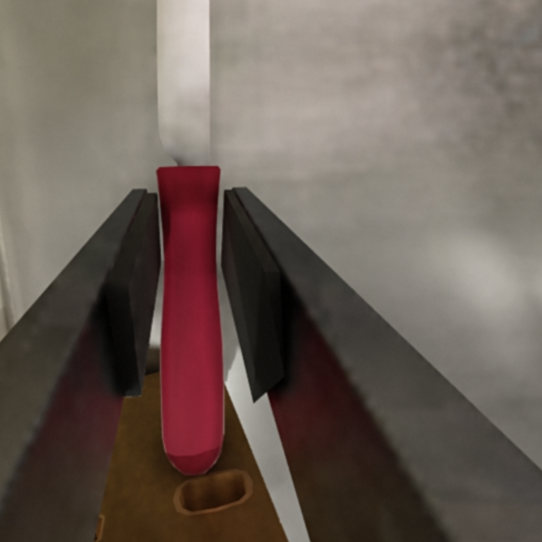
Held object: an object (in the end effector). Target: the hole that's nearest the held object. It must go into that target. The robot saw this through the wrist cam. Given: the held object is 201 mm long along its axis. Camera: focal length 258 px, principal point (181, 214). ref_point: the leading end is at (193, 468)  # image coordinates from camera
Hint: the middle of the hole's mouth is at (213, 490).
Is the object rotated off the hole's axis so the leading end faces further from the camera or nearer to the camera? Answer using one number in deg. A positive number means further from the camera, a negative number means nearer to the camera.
+6
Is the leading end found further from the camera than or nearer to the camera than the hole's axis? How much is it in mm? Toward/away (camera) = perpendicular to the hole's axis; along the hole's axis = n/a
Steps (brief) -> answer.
Leading end at (193, 468), hole at (213, 490)
Gap along the axis ≈ 4.0 mm
Pushed straight in, it lands at (196, 479)
Its miss has a component of 16.7 px further from the camera
Scale that way ≈ 3.35 px/mm
Offset = 16.7 / 3.35 = 5.0 mm
So: Further, 5.0 mm
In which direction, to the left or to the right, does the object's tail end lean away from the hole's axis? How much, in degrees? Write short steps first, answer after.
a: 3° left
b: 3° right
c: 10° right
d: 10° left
Leading end at (193, 468)
50 mm back along its center line: (192, 331)
If it were straight, that would be at (163, 327)
The difference has a component of 26.9 px to the right
At about 3.2 px/mm, that's 26.9 / 3.2 = 8.4 mm
Its tail end leans asin(8.4 / 50) = 10° that way, so its leading end points to the left
So: c
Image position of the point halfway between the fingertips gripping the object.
(189, 228)
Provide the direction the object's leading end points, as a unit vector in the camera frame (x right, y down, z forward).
[0.02, 0.99, 0.15]
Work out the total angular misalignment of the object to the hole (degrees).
12°
